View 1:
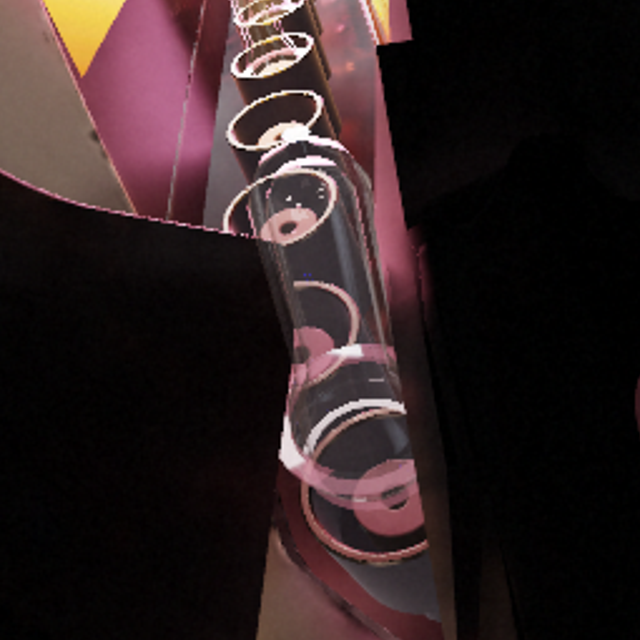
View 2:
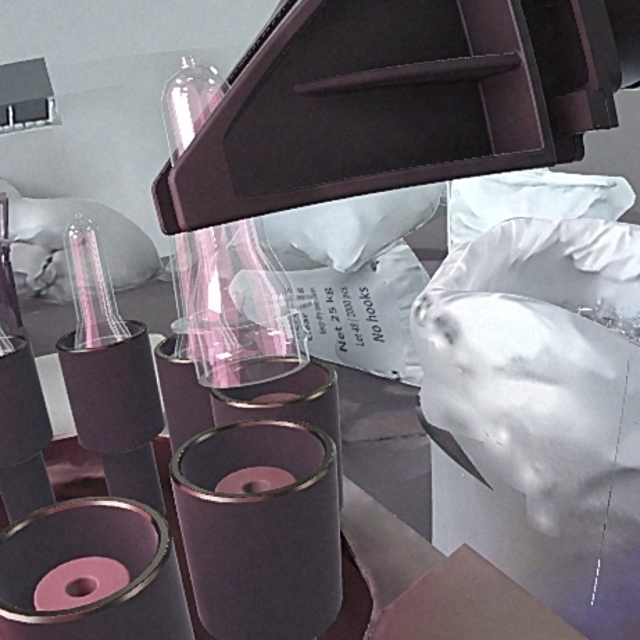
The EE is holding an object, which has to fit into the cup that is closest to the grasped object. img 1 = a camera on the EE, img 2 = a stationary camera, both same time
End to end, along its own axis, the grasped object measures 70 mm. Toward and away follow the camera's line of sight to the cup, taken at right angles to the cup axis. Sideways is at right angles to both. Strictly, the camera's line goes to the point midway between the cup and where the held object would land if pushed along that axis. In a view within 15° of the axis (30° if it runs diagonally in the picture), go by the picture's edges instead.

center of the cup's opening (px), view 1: x=385, y=480
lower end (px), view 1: x=369, y=452
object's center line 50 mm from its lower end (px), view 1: x=322, y=260
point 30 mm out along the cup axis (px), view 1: x=345, y=411
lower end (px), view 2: x=253, y=369
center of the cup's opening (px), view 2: x=251, y=453
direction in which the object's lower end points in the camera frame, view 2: [0.20, 0.93, 0.30]
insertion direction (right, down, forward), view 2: [0.14, 0.90, 0.41]
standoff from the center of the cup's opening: 19.5 mm
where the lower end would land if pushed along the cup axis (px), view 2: x=262, y=447
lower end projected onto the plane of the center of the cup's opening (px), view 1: x=392, y=492

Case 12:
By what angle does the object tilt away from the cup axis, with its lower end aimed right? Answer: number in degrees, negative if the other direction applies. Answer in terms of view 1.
-8

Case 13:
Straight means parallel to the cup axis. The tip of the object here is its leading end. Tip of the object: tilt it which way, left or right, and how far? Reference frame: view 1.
8° to the right

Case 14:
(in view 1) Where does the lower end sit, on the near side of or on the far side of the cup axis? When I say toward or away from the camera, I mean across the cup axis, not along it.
near side

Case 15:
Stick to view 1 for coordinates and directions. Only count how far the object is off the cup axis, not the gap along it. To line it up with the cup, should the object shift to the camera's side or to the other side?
the other side

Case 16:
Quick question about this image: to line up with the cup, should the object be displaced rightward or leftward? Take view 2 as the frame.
It should be displaced leftward.

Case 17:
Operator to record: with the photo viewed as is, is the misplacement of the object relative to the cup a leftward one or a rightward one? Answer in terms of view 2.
Rightward
